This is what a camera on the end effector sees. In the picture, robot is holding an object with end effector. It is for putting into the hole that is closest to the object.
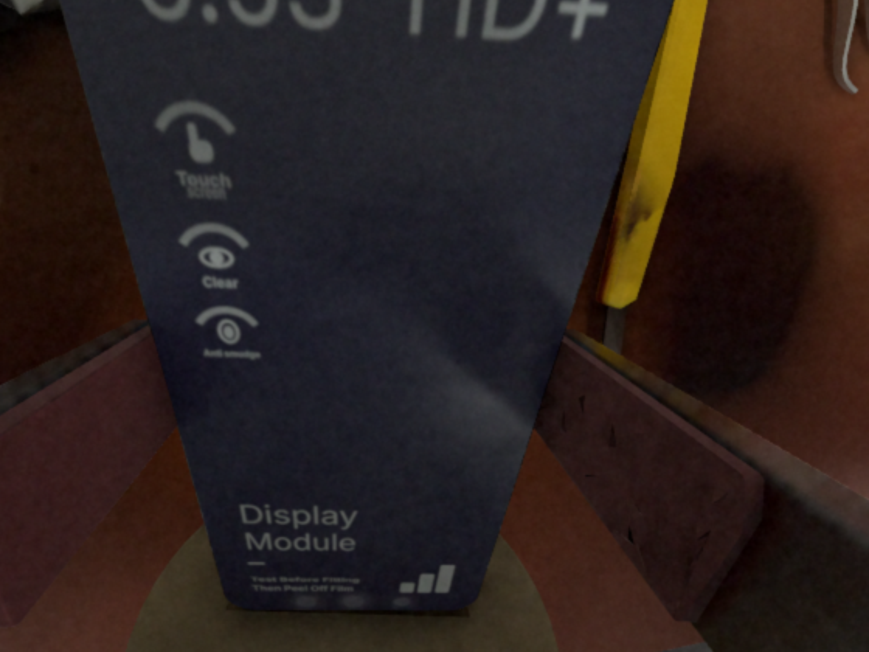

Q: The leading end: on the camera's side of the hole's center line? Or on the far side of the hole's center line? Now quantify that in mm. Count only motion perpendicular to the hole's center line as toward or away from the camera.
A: 1.8 mm to the camera's side
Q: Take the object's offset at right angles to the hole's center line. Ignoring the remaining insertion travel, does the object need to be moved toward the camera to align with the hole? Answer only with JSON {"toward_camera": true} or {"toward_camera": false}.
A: {"toward_camera": false}
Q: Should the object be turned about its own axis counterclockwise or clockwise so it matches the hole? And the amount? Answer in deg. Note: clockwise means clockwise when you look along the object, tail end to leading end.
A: 1 degree clockwise
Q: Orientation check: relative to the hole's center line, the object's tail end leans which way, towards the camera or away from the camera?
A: Towards
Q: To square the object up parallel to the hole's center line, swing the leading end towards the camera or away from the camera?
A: Towards
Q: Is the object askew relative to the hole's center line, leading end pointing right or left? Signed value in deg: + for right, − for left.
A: +1
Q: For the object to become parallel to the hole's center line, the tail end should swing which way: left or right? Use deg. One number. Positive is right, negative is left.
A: +1
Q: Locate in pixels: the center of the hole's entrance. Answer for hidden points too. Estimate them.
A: (349, 600)
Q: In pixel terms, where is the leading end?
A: (352, 598)
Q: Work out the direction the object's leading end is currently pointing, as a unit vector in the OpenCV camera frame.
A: [-0.05, 0.86, 0.50]
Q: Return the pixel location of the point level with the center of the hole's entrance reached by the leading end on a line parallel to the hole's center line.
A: (352, 606)
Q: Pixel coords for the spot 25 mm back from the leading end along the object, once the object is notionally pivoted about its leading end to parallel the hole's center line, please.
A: (355, 540)
